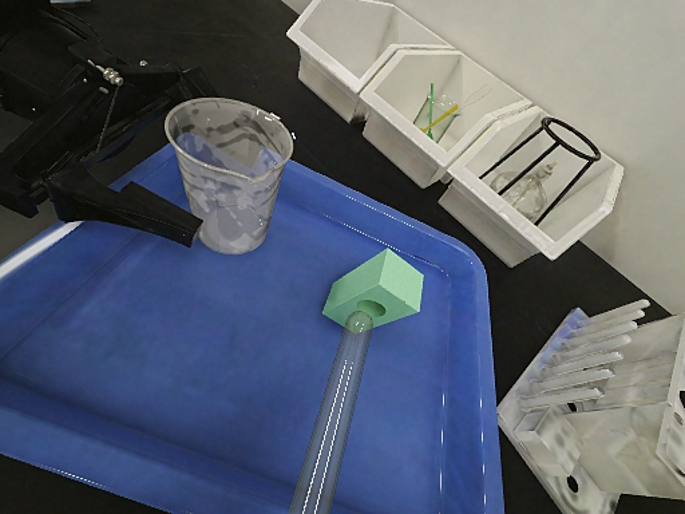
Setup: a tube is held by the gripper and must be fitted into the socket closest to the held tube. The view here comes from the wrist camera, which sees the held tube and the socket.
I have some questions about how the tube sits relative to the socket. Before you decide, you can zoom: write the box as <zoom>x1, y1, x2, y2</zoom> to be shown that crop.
<zoom>270, 230, 450, 410</zoom>
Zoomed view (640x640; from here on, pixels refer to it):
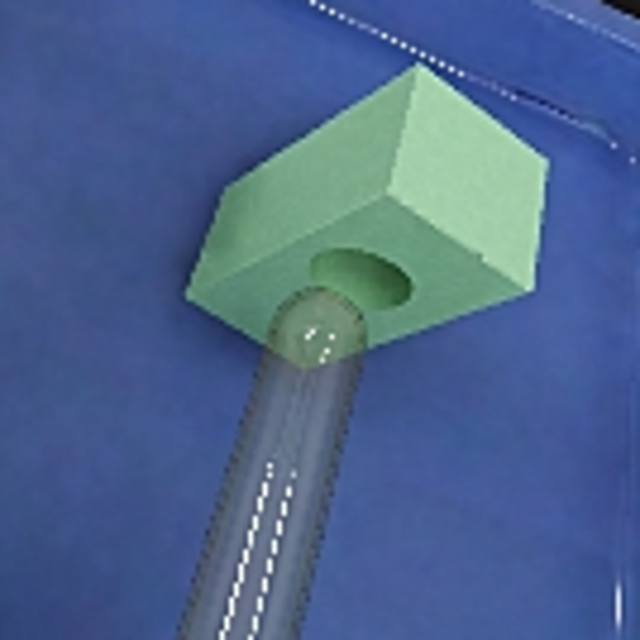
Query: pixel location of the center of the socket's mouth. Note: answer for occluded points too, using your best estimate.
(360, 279)
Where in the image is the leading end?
(328, 295)
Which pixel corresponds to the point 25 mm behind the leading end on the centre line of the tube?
(297, 414)
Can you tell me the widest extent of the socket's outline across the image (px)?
108
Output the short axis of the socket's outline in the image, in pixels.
55
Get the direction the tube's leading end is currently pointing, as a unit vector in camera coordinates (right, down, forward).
[0.27, -0.73, 0.63]
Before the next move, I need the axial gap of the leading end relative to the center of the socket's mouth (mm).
9.4
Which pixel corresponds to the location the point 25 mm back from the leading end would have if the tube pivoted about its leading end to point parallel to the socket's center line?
(296, 414)
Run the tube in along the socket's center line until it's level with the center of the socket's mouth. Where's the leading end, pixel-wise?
(339, 256)
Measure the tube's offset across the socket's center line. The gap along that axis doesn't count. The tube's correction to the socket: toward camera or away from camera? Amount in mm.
Away from camera, 6.7 mm.
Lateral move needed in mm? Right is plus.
5.3 mm
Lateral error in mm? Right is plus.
-5.3 mm
